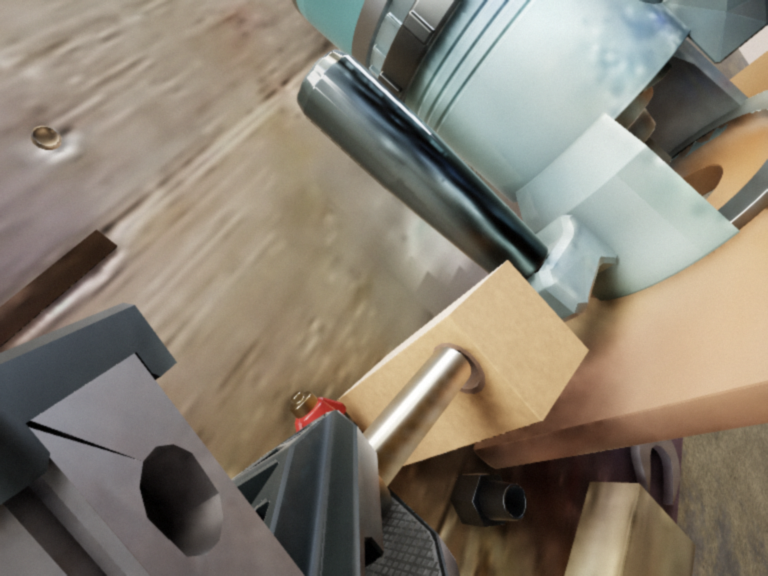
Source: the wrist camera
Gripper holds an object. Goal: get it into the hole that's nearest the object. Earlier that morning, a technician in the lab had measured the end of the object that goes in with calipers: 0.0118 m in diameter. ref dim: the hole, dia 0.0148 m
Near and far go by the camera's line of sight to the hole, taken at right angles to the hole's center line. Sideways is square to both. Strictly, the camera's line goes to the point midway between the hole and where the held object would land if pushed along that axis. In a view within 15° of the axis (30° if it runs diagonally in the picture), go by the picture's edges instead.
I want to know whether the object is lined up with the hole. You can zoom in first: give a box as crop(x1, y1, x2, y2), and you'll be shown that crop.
crop(360, 280, 570, 490)
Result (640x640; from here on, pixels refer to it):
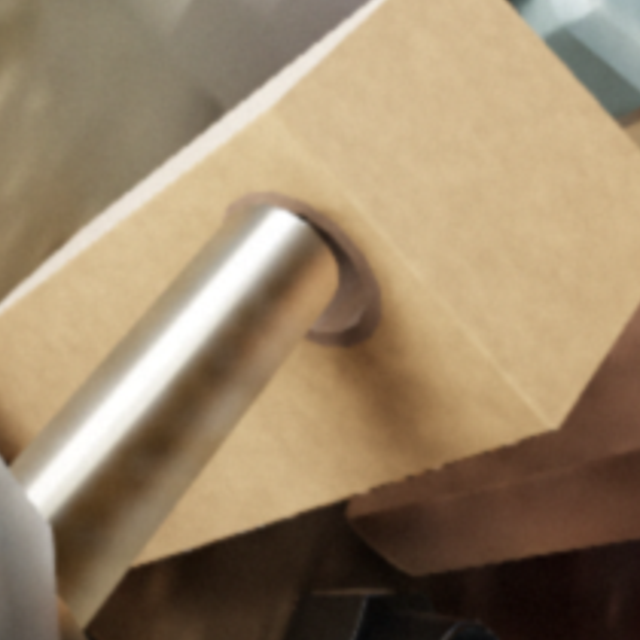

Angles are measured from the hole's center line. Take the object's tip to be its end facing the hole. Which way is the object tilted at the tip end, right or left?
Left

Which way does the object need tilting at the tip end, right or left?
Right

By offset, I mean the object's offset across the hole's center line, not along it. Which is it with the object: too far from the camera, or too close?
Too close to the camera, 7 mm.

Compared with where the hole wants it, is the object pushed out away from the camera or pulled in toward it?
Pulled in

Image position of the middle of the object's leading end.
x=283, y=253

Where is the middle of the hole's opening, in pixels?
x=298, y=270

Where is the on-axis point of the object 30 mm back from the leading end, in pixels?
x=97, y=480

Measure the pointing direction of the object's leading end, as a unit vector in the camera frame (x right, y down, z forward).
[0.59, -0.50, 0.63]

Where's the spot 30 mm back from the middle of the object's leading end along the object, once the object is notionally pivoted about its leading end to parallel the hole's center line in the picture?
x=81, y=467
